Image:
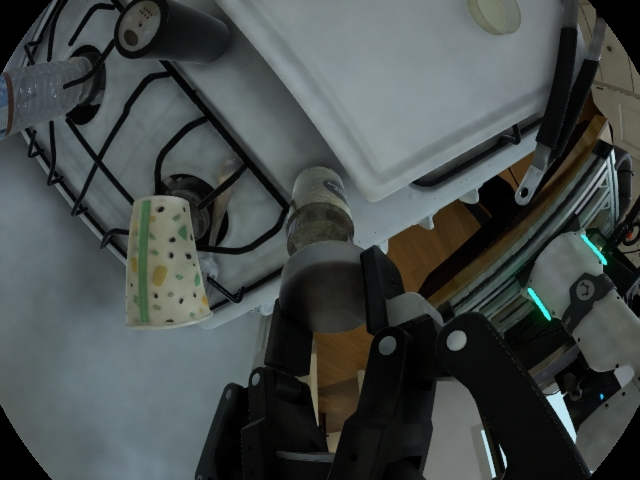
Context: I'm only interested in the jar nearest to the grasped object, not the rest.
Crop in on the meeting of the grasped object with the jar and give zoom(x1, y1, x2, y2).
zoom(230, 160, 410, 340)
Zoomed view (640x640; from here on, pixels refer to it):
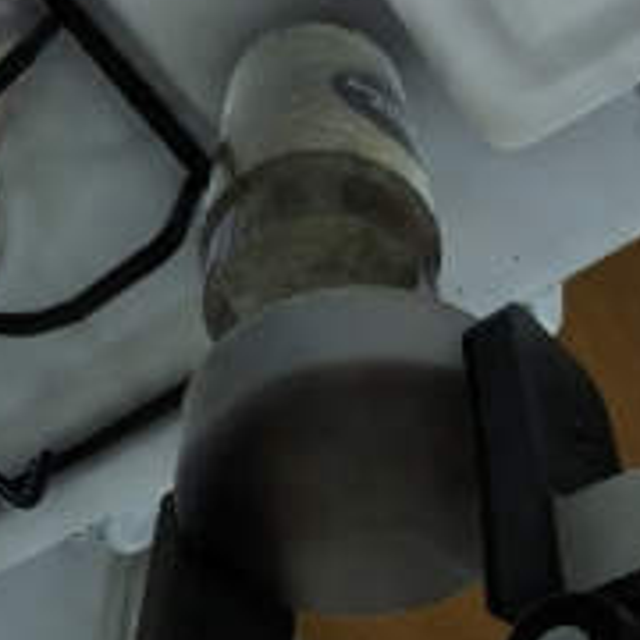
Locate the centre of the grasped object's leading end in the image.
[358, 432]
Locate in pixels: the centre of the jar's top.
[320, 310]
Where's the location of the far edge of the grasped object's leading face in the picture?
[361, 548]
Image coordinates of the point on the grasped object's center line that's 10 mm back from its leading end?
[361, 487]
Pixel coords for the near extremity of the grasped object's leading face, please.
[353, 282]
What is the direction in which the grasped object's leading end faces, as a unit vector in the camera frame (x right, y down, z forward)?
[-0.01, -0.53, 0.85]
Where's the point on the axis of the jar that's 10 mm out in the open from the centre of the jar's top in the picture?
[321, 349]
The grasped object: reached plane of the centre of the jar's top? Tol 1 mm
no
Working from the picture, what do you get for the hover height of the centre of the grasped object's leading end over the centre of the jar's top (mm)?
32.7
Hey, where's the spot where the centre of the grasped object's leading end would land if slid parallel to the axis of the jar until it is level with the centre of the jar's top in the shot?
[348, 288]
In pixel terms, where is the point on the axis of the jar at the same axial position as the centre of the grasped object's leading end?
[324, 455]
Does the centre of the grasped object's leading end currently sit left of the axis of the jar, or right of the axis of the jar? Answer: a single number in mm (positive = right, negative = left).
4.5
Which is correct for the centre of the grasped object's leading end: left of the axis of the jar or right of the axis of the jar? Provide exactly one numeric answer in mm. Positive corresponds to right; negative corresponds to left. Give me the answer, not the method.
4.5
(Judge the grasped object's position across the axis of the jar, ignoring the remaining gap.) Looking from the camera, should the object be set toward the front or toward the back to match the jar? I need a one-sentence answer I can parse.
It should be set toward the back.
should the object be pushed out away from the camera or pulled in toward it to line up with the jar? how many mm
pushed out away from the camera, 4.0 mm
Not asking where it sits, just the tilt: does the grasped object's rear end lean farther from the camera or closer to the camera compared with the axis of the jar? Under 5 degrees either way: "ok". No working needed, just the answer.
ok
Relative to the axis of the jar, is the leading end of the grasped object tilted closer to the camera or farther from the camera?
farther
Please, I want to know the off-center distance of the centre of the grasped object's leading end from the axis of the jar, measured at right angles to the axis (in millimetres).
6.0
